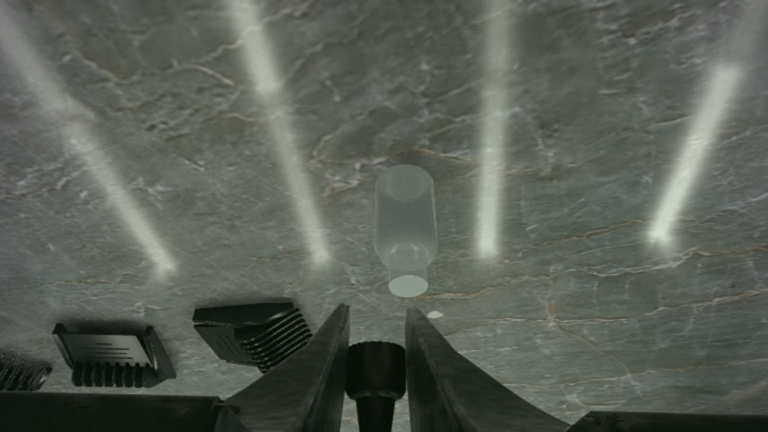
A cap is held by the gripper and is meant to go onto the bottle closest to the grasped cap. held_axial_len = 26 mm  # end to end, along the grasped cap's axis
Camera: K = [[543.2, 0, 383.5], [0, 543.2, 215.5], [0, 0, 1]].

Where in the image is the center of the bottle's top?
(408, 286)
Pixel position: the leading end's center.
(375, 349)
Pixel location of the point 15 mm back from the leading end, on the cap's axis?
(375, 409)
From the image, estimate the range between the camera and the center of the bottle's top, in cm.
16.3 cm
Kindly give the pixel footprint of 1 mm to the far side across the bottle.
1.9
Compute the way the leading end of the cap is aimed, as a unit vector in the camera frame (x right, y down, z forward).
[0.00, -0.86, 0.50]
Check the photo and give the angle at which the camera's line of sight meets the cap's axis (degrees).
73.6 degrees
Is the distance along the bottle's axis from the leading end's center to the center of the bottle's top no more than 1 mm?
no
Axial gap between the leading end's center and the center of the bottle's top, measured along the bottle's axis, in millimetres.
23.4 mm
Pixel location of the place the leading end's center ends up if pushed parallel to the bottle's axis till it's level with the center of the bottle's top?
(376, 275)
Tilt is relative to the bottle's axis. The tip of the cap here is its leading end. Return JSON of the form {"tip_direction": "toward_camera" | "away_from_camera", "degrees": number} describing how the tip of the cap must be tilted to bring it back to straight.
{"tip_direction": "away_from_camera", "degrees": 11.1}
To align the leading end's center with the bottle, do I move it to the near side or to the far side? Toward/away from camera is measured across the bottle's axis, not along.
far side
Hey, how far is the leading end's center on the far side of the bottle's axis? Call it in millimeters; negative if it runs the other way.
-5.7
